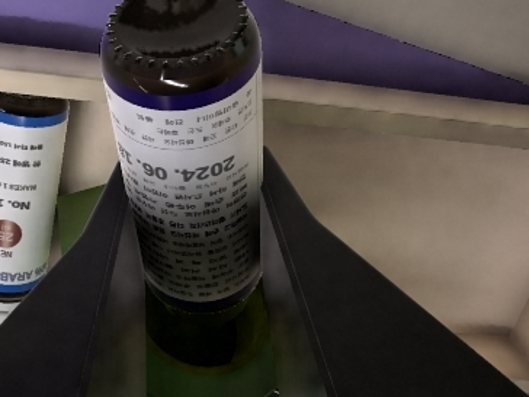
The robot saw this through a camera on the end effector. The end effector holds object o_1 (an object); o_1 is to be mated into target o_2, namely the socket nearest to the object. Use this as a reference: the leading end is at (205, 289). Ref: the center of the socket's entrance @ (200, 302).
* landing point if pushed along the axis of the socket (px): (196, 300)
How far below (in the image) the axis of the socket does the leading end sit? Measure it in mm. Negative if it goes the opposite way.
-0.4
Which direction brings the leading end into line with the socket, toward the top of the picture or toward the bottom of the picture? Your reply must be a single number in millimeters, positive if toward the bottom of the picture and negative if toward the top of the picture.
0.4
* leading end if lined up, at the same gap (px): (209, 291)
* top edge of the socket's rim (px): (196, 242)
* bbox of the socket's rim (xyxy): [136, 242, 263, 366]
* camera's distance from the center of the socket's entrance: 18.0 cm
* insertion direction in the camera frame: [-0.17, 0.45, 0.88]
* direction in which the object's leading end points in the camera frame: [0.16, 0.64, 0.75]
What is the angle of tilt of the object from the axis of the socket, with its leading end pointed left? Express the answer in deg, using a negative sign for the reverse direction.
-19
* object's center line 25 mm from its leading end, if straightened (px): (244, 240)
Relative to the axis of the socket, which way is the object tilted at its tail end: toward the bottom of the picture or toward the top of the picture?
up
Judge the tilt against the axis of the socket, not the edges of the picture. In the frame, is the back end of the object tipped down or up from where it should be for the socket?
up
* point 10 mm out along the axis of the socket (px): (214, 285)
